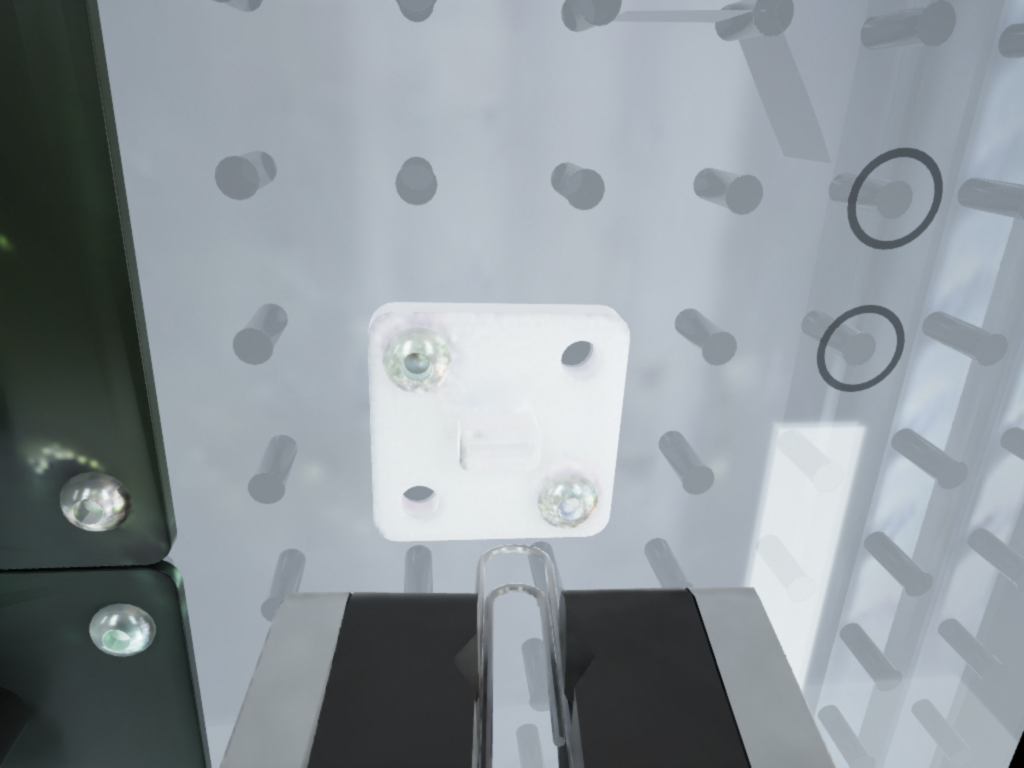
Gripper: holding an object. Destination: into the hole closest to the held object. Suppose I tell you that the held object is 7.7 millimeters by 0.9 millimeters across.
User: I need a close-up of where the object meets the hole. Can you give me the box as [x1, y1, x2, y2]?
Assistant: [210, 188, 790, 768]
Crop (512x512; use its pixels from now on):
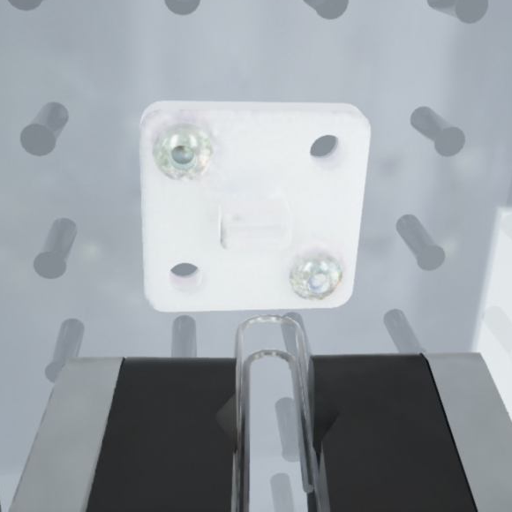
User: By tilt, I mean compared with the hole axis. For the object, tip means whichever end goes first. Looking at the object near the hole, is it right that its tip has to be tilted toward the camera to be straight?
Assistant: Yes
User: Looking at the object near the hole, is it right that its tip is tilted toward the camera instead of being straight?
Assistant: No
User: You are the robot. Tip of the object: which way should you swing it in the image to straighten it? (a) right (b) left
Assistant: b
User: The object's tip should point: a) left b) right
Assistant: a
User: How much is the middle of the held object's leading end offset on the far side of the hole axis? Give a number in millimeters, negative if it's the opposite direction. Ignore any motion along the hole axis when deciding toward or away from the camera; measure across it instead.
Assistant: -6
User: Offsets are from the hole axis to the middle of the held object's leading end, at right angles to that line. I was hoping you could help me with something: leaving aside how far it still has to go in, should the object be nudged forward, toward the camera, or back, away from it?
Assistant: back
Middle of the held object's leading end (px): (268, 315)
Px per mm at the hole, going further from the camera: 5.2
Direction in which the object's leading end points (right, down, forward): [-0.02, -0.27, 0.96]
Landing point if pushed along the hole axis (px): (244, 201)
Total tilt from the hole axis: 8 deg
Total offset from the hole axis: 6 mm
